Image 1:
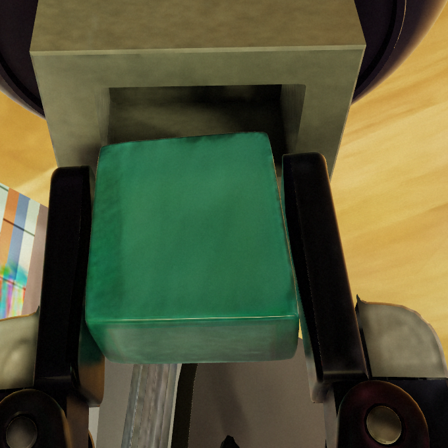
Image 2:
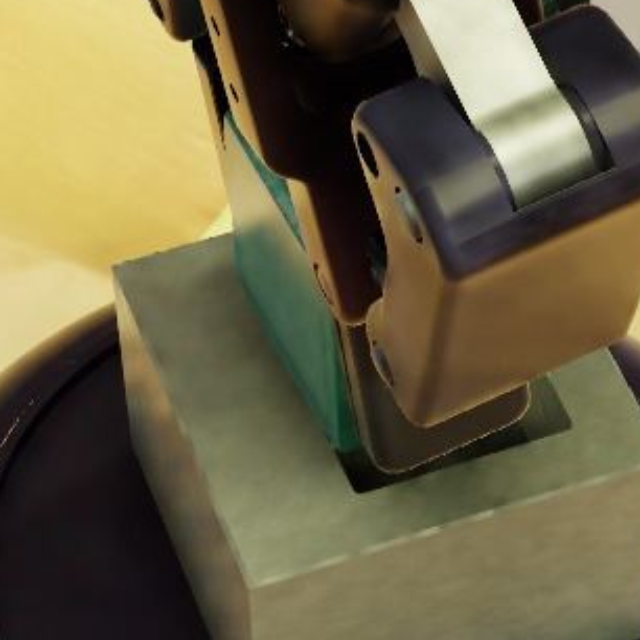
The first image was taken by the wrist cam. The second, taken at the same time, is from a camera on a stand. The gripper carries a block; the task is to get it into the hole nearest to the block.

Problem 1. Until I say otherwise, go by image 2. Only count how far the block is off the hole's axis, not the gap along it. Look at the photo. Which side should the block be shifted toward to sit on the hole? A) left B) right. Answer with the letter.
B

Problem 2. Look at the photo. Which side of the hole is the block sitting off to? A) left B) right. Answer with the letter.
A

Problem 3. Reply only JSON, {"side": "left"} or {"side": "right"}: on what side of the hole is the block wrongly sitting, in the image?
{"side": "left"}

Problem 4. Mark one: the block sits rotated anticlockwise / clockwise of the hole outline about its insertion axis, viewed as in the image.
anticlockwise

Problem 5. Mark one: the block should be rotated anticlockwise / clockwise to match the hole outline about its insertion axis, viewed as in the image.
clockwise

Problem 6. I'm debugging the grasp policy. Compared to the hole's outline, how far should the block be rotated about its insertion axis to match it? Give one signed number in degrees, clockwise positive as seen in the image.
6°

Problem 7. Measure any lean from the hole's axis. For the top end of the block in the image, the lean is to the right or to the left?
left
